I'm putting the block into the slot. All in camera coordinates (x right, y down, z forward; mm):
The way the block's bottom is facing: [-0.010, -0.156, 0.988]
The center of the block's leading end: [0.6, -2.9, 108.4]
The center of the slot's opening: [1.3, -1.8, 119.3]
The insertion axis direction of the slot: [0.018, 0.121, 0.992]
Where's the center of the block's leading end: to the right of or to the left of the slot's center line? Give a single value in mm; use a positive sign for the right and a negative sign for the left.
-0.4
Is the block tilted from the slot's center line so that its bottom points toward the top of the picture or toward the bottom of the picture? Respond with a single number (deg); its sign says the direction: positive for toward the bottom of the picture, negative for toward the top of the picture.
-16
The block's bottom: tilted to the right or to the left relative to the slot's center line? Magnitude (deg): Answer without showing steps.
2° left
